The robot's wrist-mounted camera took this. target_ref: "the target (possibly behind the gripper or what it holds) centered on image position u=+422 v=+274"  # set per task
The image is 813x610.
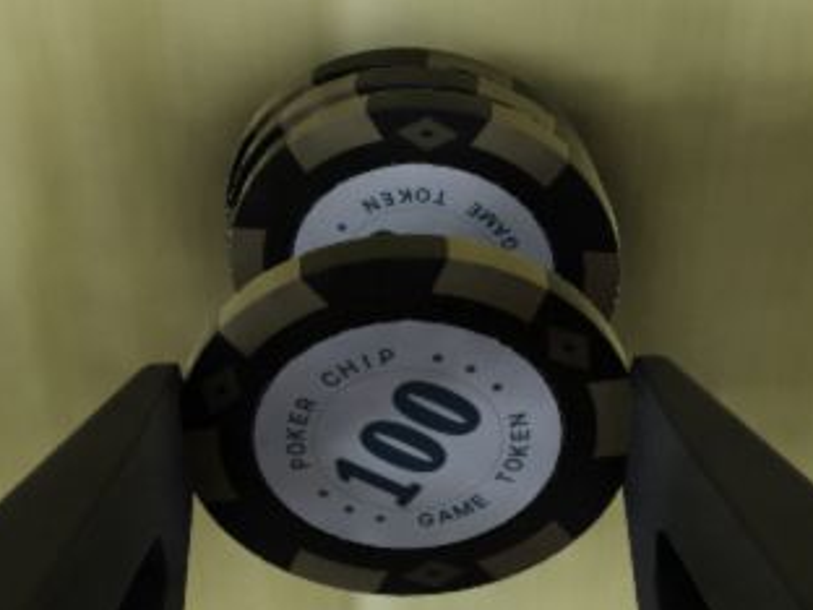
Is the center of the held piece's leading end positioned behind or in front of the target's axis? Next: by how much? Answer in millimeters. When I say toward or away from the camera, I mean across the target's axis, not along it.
0.3 mm behind

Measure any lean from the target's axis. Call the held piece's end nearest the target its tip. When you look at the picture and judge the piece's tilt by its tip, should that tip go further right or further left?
The tip should go further right.

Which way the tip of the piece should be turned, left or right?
It should be turned to the right.

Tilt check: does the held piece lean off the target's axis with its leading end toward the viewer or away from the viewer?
Away

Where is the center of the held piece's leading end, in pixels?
[406, 416]

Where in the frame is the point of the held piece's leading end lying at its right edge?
[629, 428]

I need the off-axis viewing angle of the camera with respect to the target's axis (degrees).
38

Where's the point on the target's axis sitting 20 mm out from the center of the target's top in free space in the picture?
[406, 412]

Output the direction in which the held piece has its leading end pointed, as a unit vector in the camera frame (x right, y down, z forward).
[-0.01, -0.53, 0.85]

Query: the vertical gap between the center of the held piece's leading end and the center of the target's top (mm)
20.3

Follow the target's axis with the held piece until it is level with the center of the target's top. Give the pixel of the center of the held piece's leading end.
[423, 276]
